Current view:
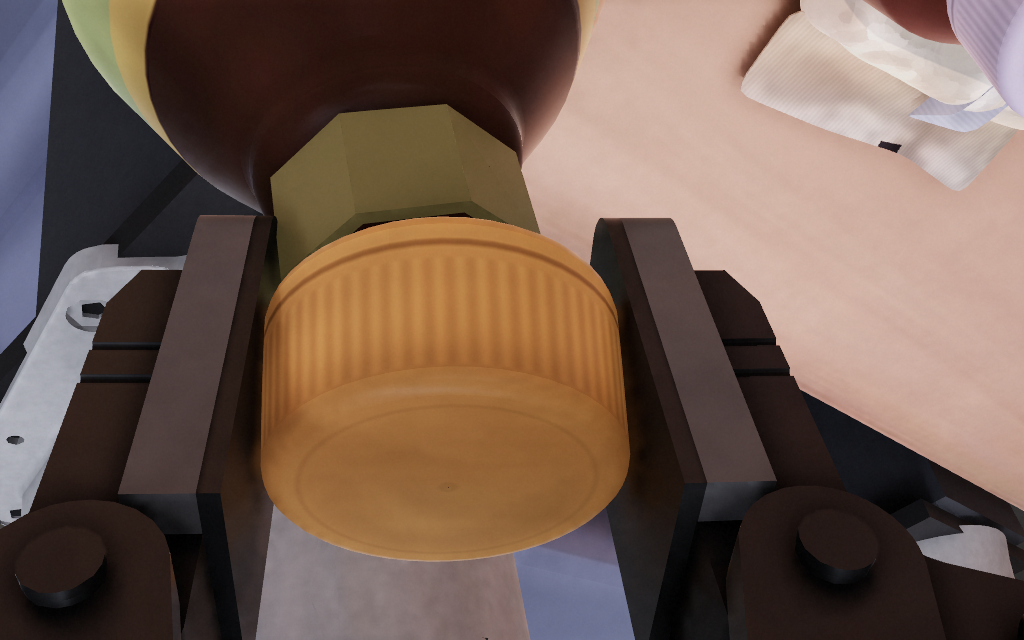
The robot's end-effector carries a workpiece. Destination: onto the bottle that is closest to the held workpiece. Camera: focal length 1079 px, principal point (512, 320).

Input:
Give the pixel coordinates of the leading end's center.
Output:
(442, 329)
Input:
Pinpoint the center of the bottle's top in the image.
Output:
(416, 296)
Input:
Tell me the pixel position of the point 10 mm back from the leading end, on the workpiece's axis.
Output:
(445, 422)
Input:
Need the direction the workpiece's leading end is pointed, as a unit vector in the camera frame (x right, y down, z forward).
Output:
[-0.06, -0.79, 0.61]
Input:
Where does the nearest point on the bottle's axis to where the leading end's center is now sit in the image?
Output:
(426, 347)
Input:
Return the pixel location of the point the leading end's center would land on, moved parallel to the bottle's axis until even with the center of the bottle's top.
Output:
(431, 278)
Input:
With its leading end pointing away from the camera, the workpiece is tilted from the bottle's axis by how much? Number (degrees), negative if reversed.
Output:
1
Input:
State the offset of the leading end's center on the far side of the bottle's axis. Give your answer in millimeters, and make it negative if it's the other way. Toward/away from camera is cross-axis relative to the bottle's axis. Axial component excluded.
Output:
-2.3
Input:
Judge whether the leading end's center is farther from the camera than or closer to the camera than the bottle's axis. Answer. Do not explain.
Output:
closer
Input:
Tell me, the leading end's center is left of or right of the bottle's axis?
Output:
right
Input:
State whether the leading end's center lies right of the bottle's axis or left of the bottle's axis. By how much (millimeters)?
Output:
1.8 mm right
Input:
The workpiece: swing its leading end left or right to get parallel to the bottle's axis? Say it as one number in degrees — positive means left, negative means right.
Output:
8
